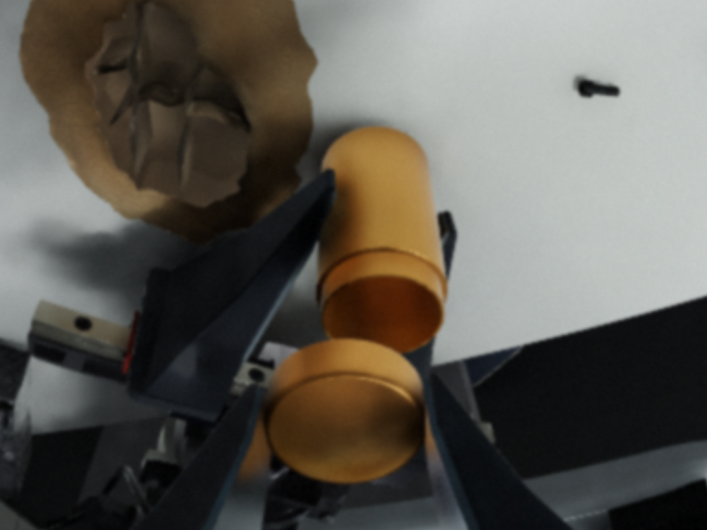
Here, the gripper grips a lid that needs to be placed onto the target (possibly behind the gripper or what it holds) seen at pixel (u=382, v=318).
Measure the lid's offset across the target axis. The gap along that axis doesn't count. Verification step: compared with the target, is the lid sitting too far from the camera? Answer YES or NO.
NO
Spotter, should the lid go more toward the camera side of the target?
No
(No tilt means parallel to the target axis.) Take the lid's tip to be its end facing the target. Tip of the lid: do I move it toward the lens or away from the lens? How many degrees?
Toward the lens, 12°
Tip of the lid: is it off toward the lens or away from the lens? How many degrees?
Away from the lens, 12°
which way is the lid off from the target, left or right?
left
